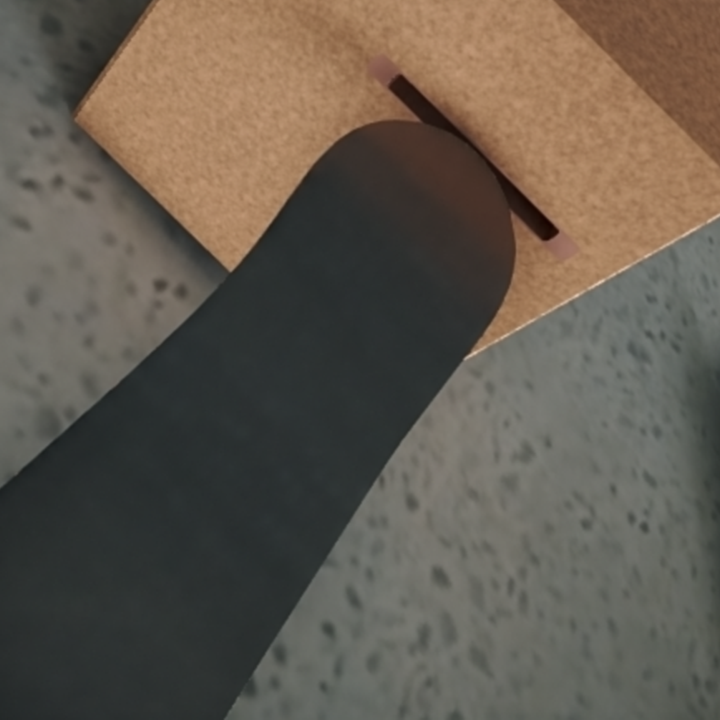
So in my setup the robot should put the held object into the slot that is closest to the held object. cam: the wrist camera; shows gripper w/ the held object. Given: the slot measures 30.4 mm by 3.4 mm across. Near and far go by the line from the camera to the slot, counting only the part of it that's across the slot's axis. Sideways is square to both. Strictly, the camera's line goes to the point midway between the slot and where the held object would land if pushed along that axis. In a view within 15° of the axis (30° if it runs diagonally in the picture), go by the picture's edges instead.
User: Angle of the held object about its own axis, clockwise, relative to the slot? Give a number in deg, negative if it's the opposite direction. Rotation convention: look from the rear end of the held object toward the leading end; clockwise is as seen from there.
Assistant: 0
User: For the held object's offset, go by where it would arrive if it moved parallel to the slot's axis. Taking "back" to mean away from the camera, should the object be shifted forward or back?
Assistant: back
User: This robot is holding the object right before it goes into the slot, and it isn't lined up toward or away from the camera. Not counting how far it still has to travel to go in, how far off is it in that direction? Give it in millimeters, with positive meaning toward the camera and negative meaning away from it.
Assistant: +3 mm
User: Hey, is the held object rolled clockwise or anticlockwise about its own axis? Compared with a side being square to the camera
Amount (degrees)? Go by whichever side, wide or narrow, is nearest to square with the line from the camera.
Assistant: Clockwise, 11 degrees
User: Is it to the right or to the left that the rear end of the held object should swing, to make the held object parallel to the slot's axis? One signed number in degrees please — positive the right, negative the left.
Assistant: 2
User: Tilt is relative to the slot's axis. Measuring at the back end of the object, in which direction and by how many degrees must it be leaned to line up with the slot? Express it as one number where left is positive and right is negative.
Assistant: -2°
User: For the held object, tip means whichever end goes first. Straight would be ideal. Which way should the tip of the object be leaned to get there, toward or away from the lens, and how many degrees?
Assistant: Away from the lens, 3°
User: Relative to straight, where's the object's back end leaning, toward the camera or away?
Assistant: It's leaning away from the camera.
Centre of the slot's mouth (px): (473, 158)
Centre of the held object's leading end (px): (474, 154)
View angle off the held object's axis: 43 degrees
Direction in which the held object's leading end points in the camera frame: [0.54, -0.56, 0.63]
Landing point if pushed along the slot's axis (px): (483, 142)
